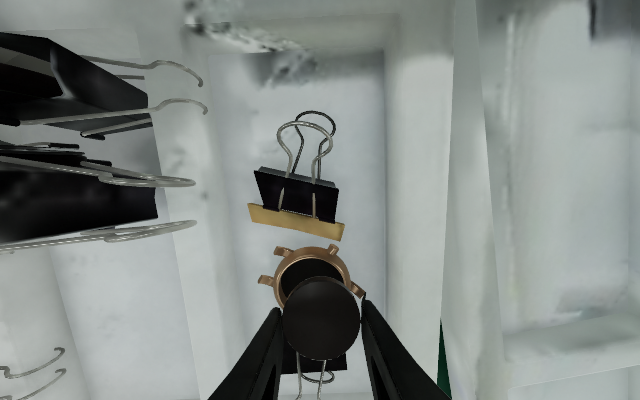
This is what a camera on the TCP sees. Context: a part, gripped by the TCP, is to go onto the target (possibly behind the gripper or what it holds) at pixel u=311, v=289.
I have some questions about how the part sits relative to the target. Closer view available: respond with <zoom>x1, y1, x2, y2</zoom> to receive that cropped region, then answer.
<zoom>210, 180, 390, 360</zoom>
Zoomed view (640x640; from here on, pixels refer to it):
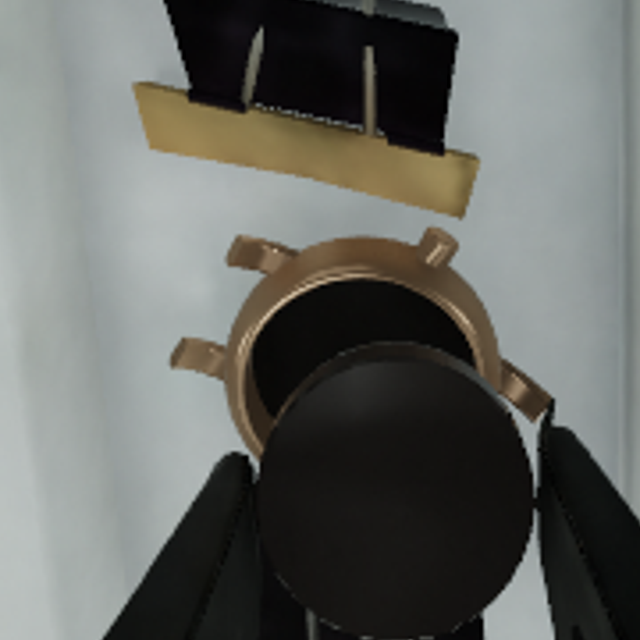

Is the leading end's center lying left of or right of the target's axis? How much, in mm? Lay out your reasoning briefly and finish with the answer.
Leading end at (395, 471), target at (361, 389)
Gap along the axis ≈ 11.4 mm
Pushed straight on, it lands at (394, 418)
Its miss has a component of 33.4 px right
Scale that way ≈ 6.85 px/mm
Offset = 33.4 / 6.85 = 4.9 mm
So: right, 4.9 mm

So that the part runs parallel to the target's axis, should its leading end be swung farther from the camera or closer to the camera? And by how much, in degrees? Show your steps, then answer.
If it were straight, the part would be seen about 37° from end-on
It's seen about 26° from end-on
Its back end leans 37 - 26 = 11° closer to the camera, so its leading end points farther from the camera
So: closer, 11°

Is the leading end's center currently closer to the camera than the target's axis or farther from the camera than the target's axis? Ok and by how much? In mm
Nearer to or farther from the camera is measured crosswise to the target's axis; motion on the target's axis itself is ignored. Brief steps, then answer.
Leading end at (395, 471), target at (361, 389)
Gap along the axis ≈ 11.4 mm
Pushed straight on, it lands at (394, 418)
Its miss has a component of 27.4 px farther from the camera
Scale that way ≈ 6.29 px/mm
Offset = 27.4 / 6.29 = 4.4 mm
So: farther, 4.4 mm
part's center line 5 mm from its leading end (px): (395, 491)
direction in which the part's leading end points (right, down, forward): [0.01, 0.04, 1.00]
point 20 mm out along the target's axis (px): (355, 487)
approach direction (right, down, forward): [0.00, -0.15, 0.99]
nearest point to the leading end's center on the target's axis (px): (358, 440)
